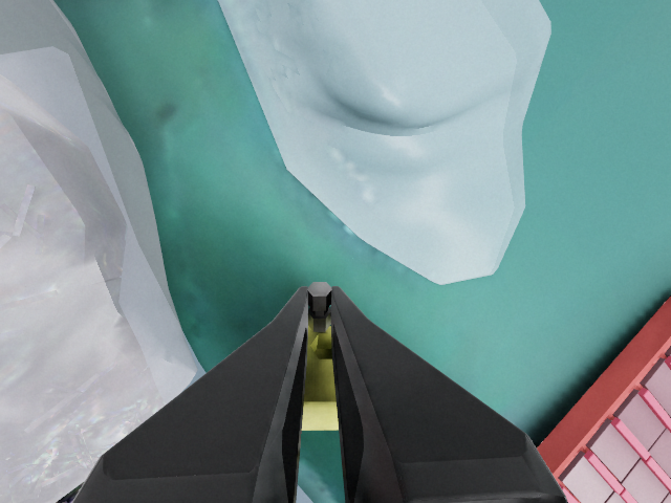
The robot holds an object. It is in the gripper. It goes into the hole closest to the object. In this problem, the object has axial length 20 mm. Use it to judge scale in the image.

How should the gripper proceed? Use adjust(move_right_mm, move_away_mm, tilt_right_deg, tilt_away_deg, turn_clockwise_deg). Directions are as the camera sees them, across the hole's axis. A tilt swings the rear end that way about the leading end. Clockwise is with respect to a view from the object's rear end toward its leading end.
adjust(4.1, -6.0, 5, -8, 0)

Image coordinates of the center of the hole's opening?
(326, 345)

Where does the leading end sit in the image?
(319, 324)

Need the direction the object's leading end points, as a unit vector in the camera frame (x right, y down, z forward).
[-0.04, 0.86, 0.51]

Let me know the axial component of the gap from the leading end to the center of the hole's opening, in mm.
5.3 mm

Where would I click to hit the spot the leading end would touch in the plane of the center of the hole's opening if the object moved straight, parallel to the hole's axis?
(318, 332)

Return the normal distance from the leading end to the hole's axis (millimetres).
7.2 mm
